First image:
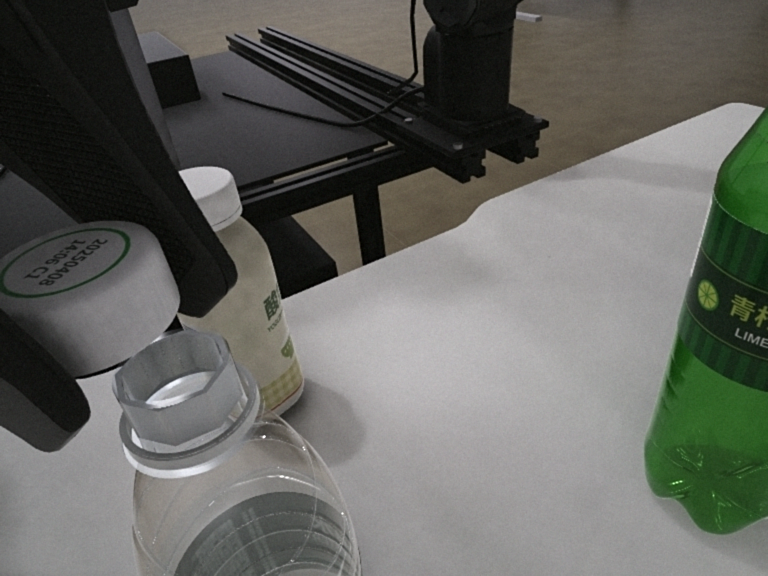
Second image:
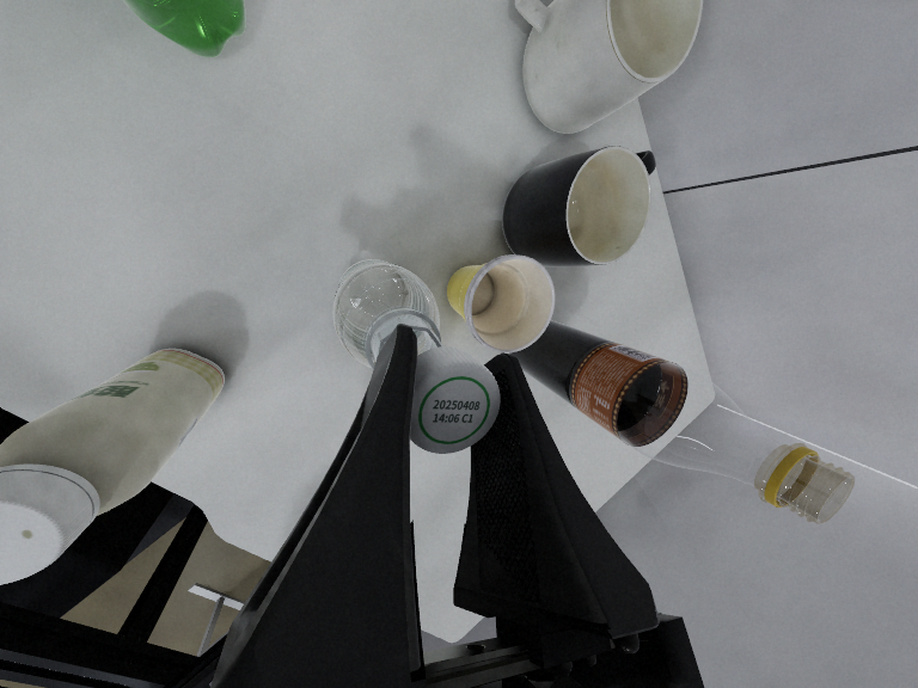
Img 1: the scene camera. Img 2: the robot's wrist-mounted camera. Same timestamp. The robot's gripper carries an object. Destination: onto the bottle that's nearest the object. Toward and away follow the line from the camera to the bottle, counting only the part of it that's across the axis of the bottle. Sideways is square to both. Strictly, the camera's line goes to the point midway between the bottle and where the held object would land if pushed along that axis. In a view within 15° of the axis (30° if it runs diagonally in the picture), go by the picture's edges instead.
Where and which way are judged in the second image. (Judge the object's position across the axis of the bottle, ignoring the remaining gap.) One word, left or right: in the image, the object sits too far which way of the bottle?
right
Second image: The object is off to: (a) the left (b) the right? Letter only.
b
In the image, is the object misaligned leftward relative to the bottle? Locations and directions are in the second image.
No
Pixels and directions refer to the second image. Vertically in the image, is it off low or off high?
Low
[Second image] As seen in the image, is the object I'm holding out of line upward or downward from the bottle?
downward
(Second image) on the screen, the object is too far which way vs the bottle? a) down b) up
a
